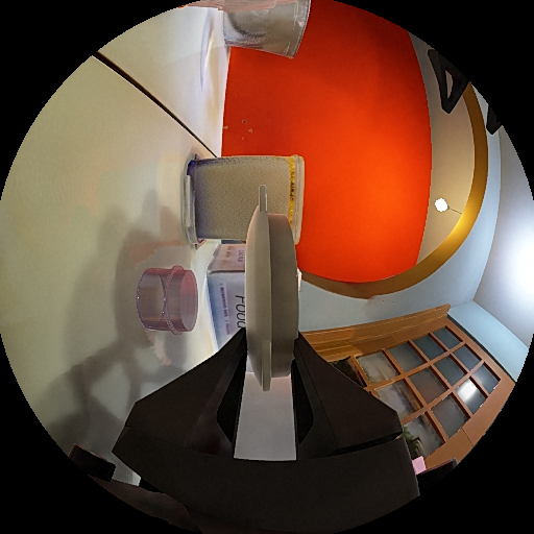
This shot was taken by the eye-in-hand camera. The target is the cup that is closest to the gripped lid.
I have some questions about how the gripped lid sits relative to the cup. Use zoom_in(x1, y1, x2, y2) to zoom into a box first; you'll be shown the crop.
zoom_in(150, 210, 340, 400)
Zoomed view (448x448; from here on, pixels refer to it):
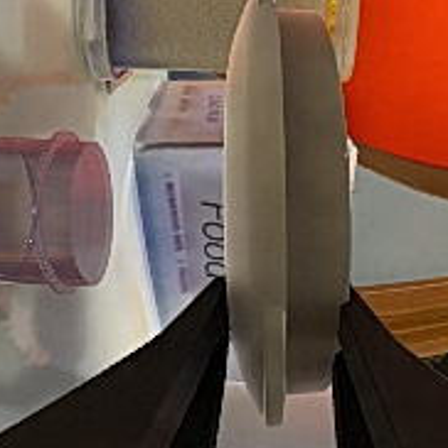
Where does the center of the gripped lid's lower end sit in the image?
[233, 202]
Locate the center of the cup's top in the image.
[95, 213]
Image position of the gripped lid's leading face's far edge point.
[239, 204]
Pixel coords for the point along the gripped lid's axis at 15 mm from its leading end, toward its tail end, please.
[279, 202]
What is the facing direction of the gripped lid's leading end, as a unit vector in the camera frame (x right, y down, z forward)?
[-1.00, 0.01, -0.05]
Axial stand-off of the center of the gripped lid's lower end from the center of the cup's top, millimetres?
38.9 mm
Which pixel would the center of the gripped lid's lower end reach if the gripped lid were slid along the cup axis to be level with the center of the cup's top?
[118, 202]
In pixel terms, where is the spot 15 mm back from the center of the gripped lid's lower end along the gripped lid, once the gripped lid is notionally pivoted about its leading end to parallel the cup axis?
[279, 201]
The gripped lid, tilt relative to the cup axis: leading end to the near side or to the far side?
Far side
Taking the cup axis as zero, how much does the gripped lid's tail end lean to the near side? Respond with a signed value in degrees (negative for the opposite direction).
3
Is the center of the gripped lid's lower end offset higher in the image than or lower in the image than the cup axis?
Higher
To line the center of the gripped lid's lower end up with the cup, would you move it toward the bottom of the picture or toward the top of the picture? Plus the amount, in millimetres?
3.5 mm down
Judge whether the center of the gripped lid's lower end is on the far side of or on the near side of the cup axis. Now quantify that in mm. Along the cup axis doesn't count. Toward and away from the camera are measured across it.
Unclear from this view: probably between 23.0 mm to the far side and 33.0 mm to the far side. A closer look or another angle would help.
